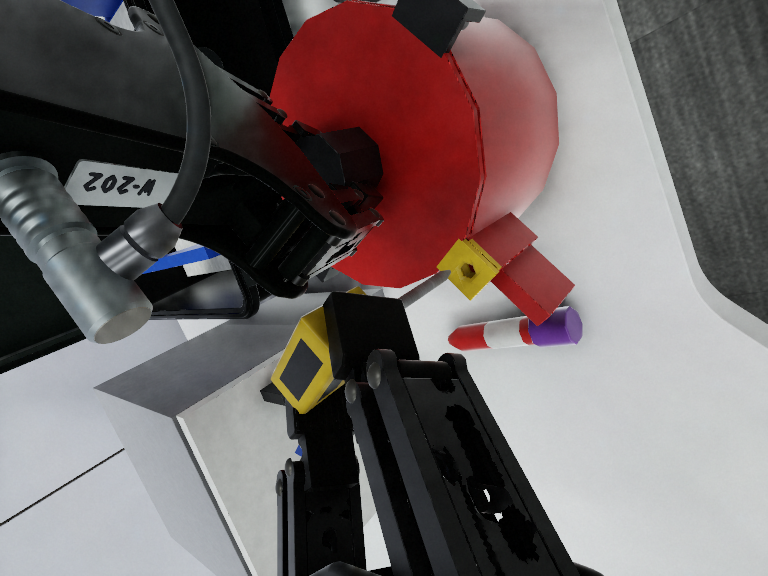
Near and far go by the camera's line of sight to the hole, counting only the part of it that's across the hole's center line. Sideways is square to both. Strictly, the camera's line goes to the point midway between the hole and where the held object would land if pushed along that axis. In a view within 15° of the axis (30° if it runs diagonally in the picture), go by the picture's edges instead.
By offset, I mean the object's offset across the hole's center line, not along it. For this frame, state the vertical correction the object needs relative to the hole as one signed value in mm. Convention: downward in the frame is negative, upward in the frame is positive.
-3.8 mm
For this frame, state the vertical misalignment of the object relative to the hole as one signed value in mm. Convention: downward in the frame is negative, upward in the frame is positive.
+3.8 mm
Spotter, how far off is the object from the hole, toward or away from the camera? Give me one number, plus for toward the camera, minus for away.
+4.6 mm
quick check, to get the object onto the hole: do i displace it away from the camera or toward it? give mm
away from the camera, 4.6 mm
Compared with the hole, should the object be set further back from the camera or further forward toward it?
Further back
